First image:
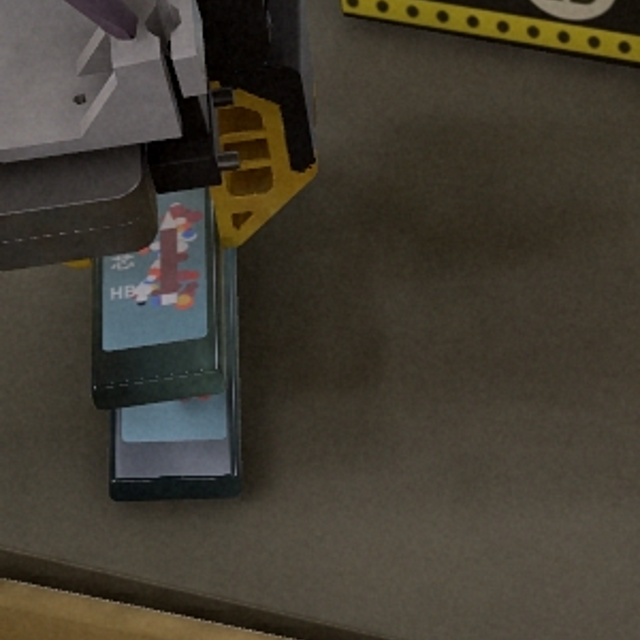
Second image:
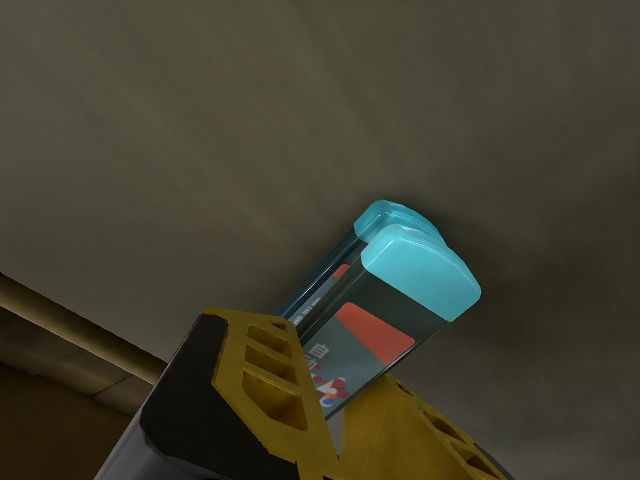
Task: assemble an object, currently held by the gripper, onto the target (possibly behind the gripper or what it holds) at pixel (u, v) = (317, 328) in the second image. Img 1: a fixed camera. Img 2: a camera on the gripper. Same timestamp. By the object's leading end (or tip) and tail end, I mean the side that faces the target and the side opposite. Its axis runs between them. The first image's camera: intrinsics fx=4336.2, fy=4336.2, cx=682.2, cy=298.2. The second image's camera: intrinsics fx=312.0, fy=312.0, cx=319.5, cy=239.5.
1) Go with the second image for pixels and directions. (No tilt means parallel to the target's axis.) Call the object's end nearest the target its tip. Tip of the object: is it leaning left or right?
Right.
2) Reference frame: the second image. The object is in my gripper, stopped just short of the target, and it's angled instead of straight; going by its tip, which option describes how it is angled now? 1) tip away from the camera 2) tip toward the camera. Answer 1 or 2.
1
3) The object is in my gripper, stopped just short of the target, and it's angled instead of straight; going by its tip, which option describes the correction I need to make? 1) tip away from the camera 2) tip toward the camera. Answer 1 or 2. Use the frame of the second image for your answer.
2
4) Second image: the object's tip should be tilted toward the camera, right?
yes
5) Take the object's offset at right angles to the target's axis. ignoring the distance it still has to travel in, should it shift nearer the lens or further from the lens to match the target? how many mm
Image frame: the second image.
further from the lens, 3.9 mm
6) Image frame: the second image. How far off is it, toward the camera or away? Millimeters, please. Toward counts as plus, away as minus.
+3.9 mm
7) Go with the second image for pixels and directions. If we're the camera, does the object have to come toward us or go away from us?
away from us
